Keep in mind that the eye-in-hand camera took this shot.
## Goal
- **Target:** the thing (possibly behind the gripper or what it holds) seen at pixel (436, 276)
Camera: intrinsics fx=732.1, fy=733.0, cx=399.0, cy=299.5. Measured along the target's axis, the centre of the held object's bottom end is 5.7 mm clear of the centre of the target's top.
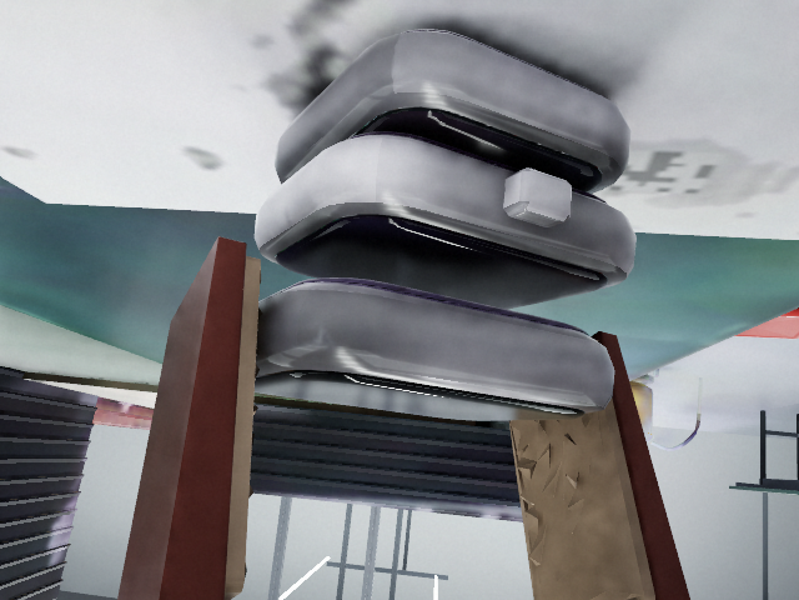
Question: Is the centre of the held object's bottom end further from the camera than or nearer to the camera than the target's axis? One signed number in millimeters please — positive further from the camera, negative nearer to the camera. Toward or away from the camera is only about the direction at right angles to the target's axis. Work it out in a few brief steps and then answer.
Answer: Leading end at (413, 309), target at (436, 276)
Gap along the axis ≈ 5.7 mm
Pushed straight on, it lands at (417, 272)
Its miss has a component of 2.6 px nearer to the camera
Scale that way ≈ 1.65 px/mm
Offset = 2.6 / 1.65 = 1.6 mm
=> -1.6

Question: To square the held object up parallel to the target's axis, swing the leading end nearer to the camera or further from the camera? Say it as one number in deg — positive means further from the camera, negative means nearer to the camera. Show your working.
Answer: Leading end at (413, 309)
10 mm back along its center line: (407, 376)
If it were straight, that would be at (406, 376)
The difference has a component of 0.0 px nearer to the camera
At about 0.77 px/mm, that's 0.0 / 0.77 = 0.0 mm
Its back end leans asin(0.0 / 10) = 0° that way
=> 0

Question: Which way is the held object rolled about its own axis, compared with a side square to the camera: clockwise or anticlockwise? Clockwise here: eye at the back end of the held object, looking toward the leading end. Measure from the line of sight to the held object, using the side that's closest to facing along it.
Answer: clockwise
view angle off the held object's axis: 78 deg
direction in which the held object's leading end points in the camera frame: [0.10, -0.97, 0.22]
